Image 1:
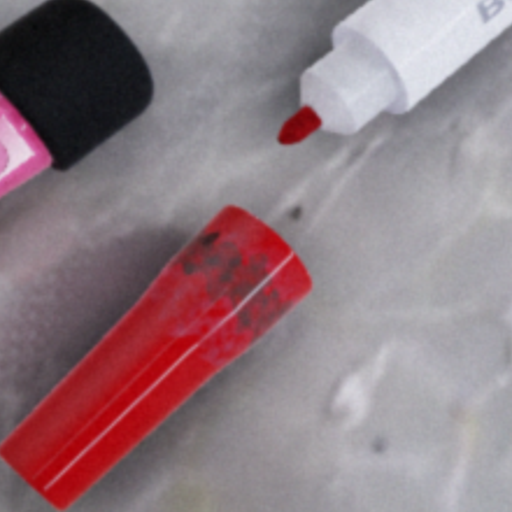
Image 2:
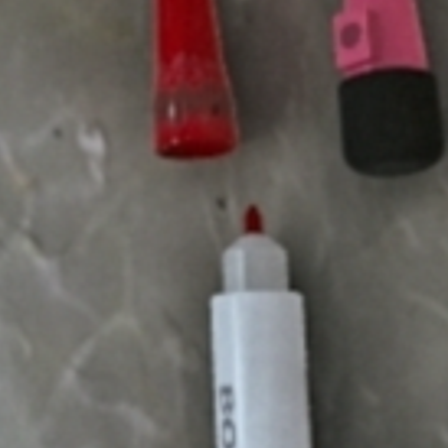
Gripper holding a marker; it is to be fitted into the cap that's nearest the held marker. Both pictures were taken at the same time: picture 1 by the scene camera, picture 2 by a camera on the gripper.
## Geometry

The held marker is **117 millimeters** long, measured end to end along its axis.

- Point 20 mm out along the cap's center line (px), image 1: (383, 136)
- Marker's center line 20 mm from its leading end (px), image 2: (258, 328)
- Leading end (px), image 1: (278, 143)
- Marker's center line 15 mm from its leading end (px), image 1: (369, 71)
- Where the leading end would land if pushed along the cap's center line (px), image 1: (217, 199)
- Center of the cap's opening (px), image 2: (196, 150)
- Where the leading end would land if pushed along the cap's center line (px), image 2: (245, 143)
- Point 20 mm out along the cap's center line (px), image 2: (209, 271)

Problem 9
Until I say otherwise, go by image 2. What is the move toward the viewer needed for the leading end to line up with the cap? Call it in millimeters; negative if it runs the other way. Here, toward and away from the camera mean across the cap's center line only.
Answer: -1.9

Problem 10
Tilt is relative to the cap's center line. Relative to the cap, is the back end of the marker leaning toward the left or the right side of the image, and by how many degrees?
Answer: Toward the left side, 4.1 degrees

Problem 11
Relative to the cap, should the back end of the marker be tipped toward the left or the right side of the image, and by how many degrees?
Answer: Toward the right side, 4.1 degrees
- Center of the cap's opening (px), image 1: (269, 248)
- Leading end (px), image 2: (252, 203)
